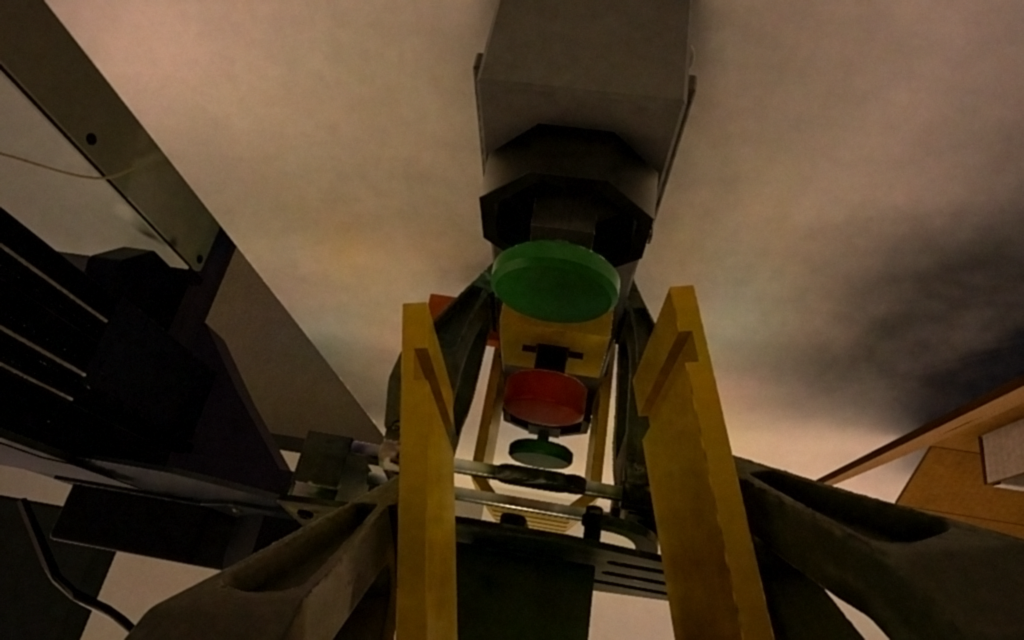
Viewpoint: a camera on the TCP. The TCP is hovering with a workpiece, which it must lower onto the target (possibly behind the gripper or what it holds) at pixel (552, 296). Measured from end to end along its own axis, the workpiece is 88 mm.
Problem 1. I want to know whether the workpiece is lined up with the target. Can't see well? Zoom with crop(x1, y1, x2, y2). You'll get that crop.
crop(240, 70, 810, 640)
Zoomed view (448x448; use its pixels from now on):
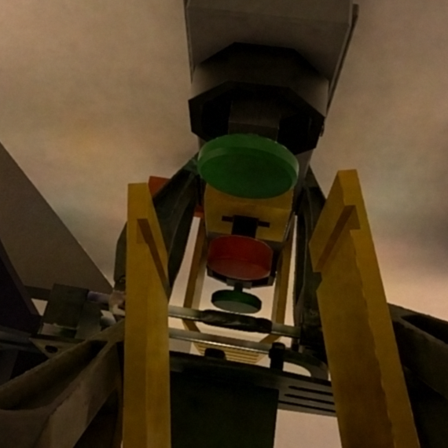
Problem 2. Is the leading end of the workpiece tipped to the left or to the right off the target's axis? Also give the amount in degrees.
left, 13°
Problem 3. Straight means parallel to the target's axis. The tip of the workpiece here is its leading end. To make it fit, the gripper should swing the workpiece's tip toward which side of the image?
Right
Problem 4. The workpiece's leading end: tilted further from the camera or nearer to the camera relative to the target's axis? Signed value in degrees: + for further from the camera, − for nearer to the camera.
2
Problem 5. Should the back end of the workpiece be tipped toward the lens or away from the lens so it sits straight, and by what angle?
Away from the lens, 2°
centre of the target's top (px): (245, 178)
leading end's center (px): (239, 217)
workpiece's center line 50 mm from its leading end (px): (256, 395)
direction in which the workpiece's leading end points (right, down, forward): [-0.06, -0.88, 0.46]
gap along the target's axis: 14.4 mm
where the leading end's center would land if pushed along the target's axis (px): (246, 175)
